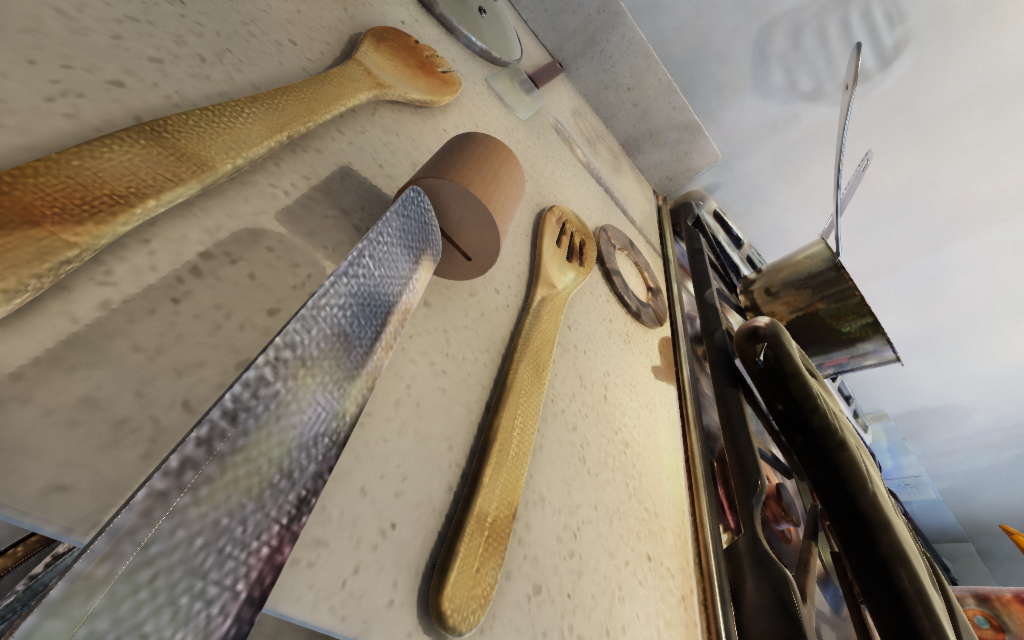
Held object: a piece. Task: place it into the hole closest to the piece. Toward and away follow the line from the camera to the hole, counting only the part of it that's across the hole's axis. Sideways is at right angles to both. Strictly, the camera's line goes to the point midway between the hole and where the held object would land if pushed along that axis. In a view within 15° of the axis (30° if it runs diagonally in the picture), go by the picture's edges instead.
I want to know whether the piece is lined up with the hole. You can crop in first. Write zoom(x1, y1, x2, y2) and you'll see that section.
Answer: zoom(210, 40, 580, 410)
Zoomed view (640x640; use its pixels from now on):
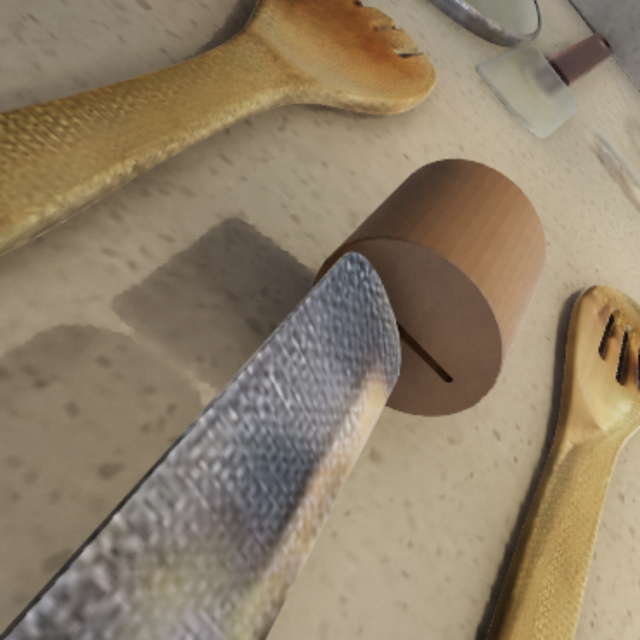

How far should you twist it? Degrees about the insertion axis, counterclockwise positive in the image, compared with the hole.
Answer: +28.1

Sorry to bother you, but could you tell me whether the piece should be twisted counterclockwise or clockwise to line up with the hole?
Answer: Counterclockwise

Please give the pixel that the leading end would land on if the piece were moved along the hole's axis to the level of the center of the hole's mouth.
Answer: (391, 288)

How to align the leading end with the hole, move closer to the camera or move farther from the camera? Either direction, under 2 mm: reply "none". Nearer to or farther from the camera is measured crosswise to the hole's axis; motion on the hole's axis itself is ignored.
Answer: farther

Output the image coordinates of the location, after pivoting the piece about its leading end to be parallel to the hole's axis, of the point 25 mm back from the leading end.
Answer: (332, 364)

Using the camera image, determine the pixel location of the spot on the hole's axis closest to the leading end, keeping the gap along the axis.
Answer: (400, 345)

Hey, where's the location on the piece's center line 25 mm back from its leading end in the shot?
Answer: (347, 363)

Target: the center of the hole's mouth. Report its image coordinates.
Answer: (406, 337)

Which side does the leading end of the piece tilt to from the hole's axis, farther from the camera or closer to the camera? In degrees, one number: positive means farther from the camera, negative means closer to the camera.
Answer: 4.7

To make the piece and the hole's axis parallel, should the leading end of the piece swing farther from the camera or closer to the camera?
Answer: closer

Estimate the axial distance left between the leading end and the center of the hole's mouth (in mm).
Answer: 3

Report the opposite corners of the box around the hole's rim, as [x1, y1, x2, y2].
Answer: [355, 288, 452, 380]

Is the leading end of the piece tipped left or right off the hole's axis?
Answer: left

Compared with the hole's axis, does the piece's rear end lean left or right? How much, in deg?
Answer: 4.5° right

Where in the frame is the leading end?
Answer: (385, 296)
